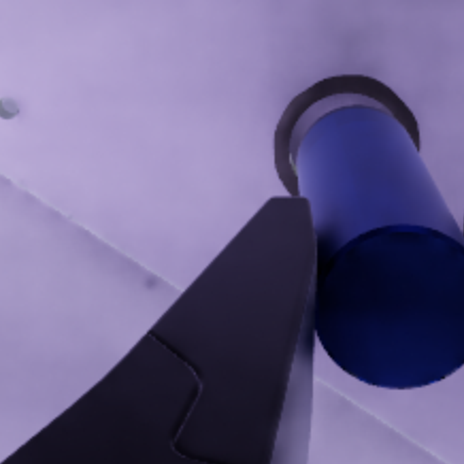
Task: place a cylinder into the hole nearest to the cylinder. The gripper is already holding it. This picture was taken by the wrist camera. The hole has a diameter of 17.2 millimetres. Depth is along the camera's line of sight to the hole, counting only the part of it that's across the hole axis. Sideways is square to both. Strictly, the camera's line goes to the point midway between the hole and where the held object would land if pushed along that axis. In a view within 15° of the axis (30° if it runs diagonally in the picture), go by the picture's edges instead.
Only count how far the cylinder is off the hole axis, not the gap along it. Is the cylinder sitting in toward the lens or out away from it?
in

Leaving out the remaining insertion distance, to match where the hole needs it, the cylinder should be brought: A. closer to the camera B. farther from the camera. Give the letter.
B

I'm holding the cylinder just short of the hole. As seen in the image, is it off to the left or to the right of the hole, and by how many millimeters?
To the right, 0.6 mm

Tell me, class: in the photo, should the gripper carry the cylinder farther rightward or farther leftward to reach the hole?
It should carry it farther leftward.

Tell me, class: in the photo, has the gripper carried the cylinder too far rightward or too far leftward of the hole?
It has carried it too far rightward.
